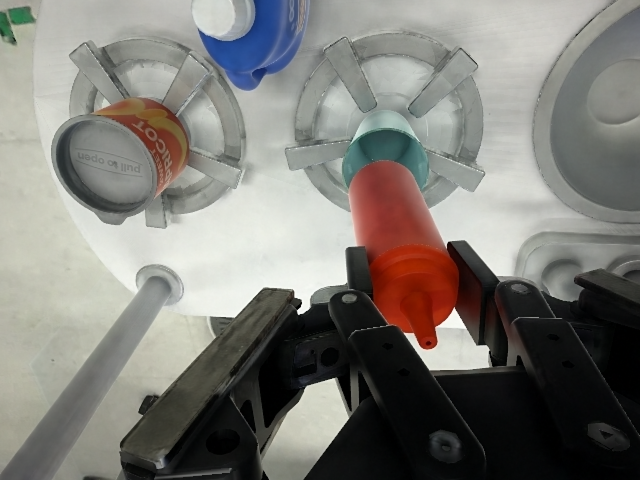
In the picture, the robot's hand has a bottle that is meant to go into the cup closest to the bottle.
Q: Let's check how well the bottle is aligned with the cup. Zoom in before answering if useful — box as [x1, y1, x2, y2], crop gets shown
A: [320, 20, 630, 330]
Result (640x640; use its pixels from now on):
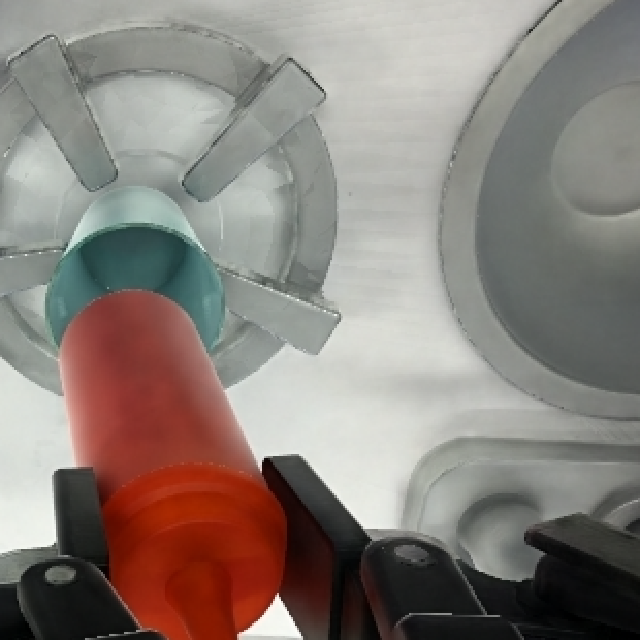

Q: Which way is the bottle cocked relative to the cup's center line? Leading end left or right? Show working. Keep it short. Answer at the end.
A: Leading end at (128, 354)
50 mm back along its center line: (159, 456)
If it were straight, that would be at (131, 449)
The difference has a component of 27.8 px right
At about 4.99 px/mm, that's 27.8 / 4.99 = 5.6 mm
Its back end leans asin(5.6 / 50) = 6° that way, so its leading end points left
=> Left

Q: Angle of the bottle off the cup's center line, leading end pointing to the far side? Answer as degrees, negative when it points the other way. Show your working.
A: If it were straight, the bottle would be seen about 23° from end-on
It's seen about 25° from end-on
Its back end leans 25 - 23 = 2° to the far side, so its leading end points to the near side
=> -2
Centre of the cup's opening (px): (134, 311)
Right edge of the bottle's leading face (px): (199, 347)
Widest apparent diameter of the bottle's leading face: 142 px
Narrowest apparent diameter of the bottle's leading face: 126 px
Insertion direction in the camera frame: [0.11, -0.48, 0.87]
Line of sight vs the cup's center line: 20°
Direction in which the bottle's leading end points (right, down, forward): [-0.01, -0.50, 0.86]
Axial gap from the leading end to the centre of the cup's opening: 29.0 mm
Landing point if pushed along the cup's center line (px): (127, 314)
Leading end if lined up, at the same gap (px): (135, 351)
